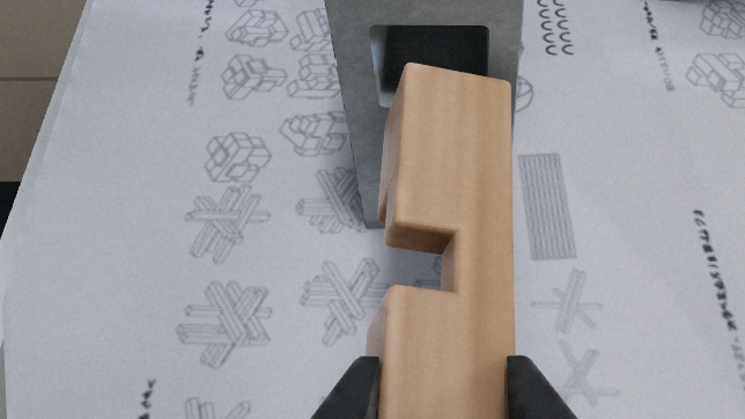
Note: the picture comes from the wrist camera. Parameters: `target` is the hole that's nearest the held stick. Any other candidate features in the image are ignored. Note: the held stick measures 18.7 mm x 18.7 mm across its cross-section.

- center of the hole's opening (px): (430, 68)
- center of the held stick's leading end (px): (445, 101)
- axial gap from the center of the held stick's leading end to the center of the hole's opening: 4.0 mm
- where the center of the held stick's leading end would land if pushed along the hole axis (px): (446, 85)
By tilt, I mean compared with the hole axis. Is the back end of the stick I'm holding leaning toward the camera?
No.
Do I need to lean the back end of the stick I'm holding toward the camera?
Yes.
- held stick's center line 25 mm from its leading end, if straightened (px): (440, 217)
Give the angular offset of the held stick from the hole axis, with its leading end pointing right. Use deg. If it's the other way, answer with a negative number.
-1
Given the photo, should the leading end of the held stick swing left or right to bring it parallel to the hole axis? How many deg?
1° right
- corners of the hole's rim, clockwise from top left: (368, 24), (489, 25), (486, 108), (378, 107)
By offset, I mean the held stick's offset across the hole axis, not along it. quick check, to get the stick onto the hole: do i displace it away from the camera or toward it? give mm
toward the camera, 3.9 mm
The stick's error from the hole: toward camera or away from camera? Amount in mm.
Away from camera, 3.9 mm.
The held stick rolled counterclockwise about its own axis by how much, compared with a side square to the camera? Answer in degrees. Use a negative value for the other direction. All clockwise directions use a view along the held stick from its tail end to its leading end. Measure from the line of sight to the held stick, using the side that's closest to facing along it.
-13
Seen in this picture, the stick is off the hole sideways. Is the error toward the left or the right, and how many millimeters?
Toward the right, 3.0 mm
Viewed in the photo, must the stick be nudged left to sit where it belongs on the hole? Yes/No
Yes
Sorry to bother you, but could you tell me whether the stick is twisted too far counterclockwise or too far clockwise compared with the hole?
Clockwise
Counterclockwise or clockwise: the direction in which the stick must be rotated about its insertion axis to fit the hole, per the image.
counterclockwise
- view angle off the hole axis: 45°
